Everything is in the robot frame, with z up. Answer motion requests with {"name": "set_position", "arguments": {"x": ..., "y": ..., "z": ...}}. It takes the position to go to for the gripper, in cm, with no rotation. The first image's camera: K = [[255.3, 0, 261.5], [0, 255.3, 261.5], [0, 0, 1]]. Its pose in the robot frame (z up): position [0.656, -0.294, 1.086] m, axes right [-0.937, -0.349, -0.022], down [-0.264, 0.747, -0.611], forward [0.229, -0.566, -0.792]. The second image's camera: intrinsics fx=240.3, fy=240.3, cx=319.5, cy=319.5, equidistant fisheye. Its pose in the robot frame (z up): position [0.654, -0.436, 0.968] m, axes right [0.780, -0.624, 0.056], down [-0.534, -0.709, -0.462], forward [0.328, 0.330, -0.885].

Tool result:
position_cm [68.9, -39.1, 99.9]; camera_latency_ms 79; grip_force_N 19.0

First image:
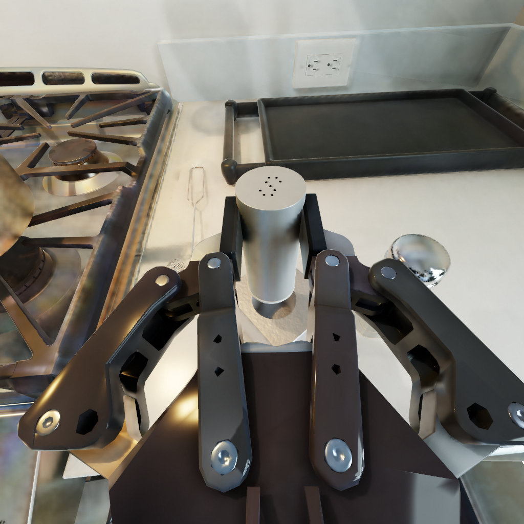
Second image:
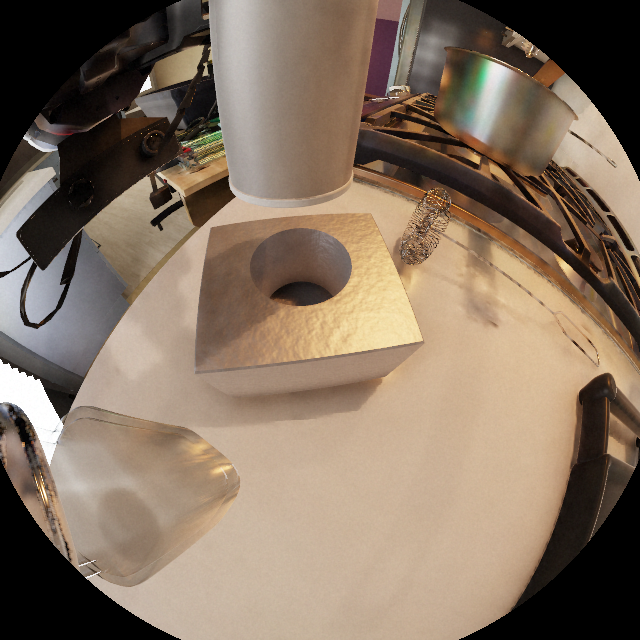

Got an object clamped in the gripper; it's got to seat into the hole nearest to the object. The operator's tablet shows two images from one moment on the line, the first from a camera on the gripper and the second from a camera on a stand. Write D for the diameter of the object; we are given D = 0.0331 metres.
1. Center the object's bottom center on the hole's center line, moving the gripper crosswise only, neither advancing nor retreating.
{"name": "set_position", "arguments": {"x": 68.8, "y": -39.7, "z": 99.9}}
